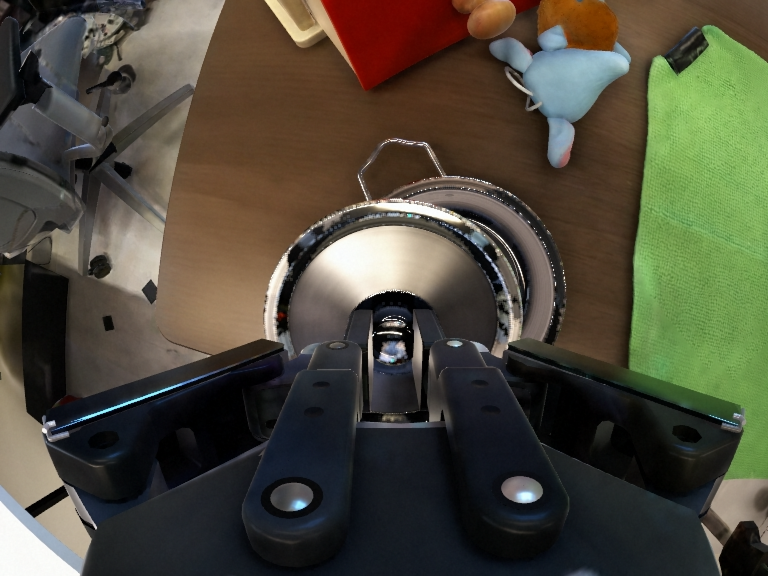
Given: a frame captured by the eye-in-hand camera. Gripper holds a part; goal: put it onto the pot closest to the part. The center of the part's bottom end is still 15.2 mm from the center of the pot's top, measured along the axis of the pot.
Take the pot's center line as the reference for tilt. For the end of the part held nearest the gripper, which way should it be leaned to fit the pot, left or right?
left

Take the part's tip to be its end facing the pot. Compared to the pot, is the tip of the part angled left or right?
Left.

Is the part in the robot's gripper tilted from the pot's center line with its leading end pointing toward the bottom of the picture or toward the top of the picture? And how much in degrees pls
up, 16°

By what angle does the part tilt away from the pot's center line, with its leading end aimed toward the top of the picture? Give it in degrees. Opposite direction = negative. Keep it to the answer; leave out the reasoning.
16

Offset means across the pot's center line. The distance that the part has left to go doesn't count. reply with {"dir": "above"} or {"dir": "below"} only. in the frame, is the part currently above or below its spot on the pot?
{"dir": "below"}

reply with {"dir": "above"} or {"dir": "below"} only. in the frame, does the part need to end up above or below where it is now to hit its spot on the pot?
{"dir": "above"}

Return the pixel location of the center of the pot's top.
(450, 296)

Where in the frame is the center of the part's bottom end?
(393, 330)

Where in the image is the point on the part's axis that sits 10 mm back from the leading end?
(393, 342)

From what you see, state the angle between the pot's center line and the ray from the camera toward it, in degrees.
6°

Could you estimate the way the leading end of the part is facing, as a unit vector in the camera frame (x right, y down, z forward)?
[0.01, -0.35, 0.94]

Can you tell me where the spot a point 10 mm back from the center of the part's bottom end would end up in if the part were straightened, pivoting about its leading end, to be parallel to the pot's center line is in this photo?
(390, 335)

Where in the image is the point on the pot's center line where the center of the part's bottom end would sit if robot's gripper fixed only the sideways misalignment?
(452, 300)

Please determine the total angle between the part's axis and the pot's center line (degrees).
18°
